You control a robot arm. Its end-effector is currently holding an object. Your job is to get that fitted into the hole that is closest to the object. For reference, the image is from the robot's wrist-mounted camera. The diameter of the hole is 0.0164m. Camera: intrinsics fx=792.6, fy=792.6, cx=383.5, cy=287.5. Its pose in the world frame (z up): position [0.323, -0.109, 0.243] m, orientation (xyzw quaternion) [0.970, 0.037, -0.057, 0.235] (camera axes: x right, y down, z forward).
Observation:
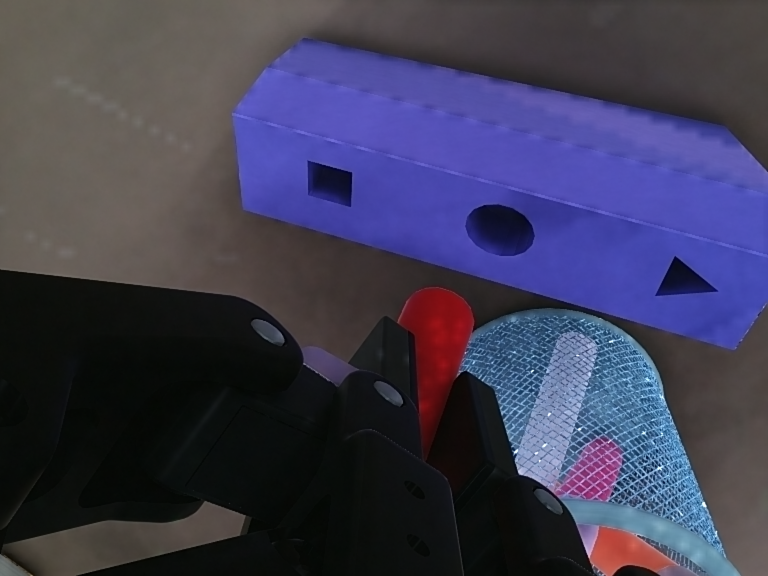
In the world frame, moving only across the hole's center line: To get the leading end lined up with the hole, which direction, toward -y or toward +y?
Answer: -y

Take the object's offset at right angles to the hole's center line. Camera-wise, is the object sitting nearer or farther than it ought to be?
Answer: nearer

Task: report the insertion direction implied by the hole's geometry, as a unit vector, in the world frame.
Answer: [0.19, 0.36, -0.91]

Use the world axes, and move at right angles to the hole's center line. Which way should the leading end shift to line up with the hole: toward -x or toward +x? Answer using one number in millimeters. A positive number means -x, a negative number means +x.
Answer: -5.9

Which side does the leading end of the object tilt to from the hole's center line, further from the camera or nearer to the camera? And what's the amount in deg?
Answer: further, 6.9°

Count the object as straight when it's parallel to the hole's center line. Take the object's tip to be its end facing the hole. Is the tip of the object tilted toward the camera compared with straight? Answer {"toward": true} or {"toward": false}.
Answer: {"toward": false}
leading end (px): [441, 311]
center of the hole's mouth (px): [499, 231]
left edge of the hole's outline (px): [465, 219]
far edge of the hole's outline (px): [490, 253]
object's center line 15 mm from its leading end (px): [421, 360]
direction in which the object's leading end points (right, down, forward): [0.31, -0.63, 0.71]
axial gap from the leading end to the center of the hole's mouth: 30.0 mm
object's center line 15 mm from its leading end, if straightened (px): [420, 366]
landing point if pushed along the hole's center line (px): [475, 218]
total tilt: 6.9°
